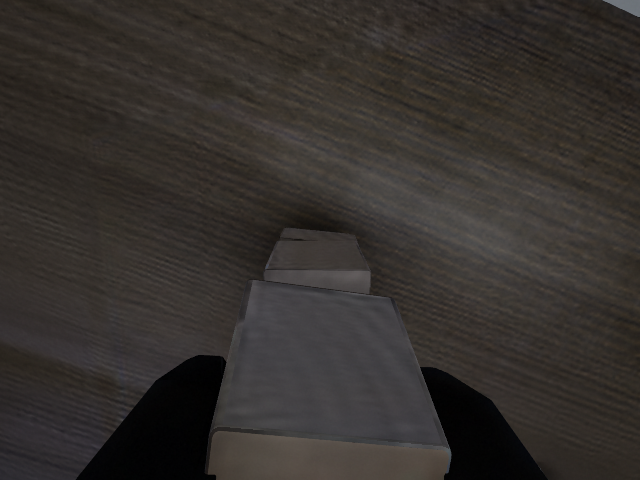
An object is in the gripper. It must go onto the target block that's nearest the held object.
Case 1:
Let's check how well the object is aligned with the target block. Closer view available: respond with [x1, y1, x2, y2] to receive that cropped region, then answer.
[60, 130, 410, 480]
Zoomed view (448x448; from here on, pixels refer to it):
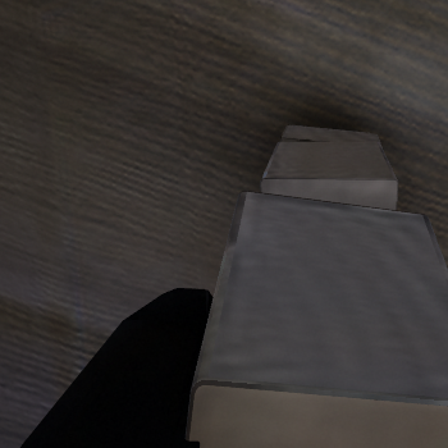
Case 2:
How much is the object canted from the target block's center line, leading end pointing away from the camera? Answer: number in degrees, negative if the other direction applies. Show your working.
If it were straight, the object would be seen about 32° from end-on
It's seen about 43° from end-on
Its tail end leans 43 - 32 = 11° further from the camera, so its leading end points nearer to the camera
=> -11
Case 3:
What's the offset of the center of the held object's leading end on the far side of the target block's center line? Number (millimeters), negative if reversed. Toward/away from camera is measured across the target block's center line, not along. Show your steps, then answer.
Leading end at [325, 271], target block at [329, 238]
Gap along the axis ≈ 23.9 mm
Pushed straight on, it lands at [327, 212]
Its miss has a component of 25.3 px nearer to the camera
Scale that way ≈ 4.04 px/mm
Offset = 25.3 / 4.04 = 6.3 mm
=> -6.3
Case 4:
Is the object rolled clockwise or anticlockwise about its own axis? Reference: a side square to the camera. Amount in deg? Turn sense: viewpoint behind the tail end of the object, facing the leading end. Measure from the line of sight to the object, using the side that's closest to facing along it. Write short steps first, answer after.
Across its leading end, its midline runs from [236, 262] to [411, 280]
Square to the camera, that would run from [236, 268] to [413, 274]
So it's rolled about 5° clockwise
=> 5 degrees clockwise
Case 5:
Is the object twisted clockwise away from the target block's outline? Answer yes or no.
Yes
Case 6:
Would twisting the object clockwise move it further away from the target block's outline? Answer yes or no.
Yes
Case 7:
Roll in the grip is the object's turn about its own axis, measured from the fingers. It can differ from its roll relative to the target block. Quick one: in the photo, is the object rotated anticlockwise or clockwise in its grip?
It's rotated clockwise in its grip.
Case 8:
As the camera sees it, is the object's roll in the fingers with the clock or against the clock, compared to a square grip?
with the clock
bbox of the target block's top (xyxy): [259, 178, 399, 294]
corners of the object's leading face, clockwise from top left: [239, 187], [431, 208], [395, 340], [234, 325]
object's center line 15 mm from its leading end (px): [322, 346]
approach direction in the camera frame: [0.01, -0.26, 0.96]
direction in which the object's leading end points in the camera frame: [0.01, -0.44, 0.90]
